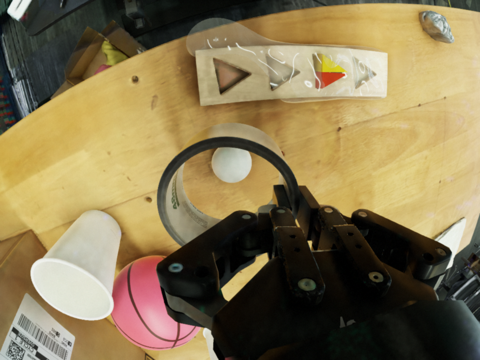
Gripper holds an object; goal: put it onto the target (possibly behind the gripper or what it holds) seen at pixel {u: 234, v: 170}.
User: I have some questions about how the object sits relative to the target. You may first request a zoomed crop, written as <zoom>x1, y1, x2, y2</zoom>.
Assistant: <zoom>140, 70, 320, 250</zoom>
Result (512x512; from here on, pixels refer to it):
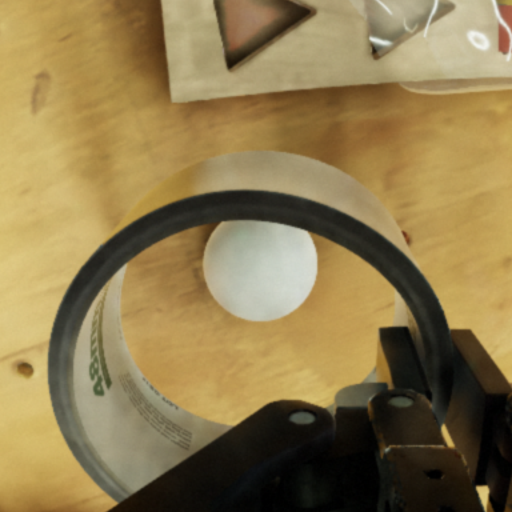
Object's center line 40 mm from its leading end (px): [244, 372]

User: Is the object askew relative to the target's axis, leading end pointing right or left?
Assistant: Right

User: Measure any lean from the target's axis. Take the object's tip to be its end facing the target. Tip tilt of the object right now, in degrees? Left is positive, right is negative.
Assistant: -9°
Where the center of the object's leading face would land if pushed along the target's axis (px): [242, 270]
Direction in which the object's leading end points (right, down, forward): [0.02, -0.38, 0.92]
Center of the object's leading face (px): [253, 307]

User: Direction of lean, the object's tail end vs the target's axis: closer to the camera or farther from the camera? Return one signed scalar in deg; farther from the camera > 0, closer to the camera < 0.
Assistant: -5

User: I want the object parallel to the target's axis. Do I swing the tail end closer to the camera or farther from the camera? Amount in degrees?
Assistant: Farther, 5°

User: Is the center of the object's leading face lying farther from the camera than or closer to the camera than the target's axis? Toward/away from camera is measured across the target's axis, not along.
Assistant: Closer

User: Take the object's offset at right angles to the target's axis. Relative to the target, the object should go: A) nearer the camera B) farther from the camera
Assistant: B
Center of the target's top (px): [268, 285]
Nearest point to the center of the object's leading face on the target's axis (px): [282, 324]
